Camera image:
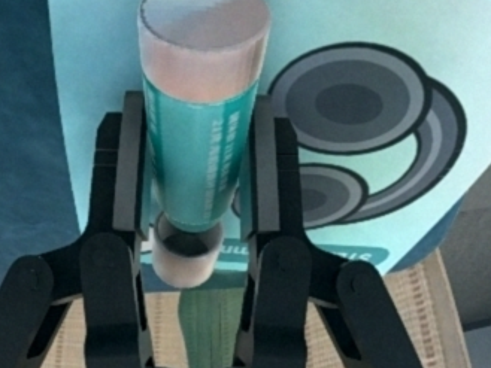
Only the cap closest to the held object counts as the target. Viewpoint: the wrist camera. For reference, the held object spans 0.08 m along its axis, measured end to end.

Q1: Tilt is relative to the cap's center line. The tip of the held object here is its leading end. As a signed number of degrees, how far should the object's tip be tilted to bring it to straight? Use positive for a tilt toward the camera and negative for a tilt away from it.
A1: +8°
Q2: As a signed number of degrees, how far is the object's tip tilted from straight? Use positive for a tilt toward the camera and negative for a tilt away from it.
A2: -8°
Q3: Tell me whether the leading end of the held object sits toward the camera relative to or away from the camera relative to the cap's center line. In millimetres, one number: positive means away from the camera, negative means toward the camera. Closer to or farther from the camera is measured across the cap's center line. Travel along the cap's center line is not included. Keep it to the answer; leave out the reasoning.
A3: 2
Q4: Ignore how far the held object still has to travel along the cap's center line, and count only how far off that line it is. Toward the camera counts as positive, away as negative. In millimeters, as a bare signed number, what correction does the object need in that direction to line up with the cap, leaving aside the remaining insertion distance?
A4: 2
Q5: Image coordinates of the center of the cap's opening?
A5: (189, 228)
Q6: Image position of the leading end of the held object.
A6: (193, 204)
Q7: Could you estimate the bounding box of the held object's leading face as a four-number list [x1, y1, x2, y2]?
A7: [162, 177, 224, 232]
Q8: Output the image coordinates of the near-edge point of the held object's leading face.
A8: (188, 232)
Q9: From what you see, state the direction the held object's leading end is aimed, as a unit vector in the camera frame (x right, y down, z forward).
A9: [-0.08, 0.51, 0.86]
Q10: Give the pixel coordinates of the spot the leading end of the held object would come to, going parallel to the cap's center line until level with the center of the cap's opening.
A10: (190, 222)
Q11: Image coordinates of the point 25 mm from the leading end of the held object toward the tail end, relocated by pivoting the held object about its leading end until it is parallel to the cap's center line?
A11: (203, 155)
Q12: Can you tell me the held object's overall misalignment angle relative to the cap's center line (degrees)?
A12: 9
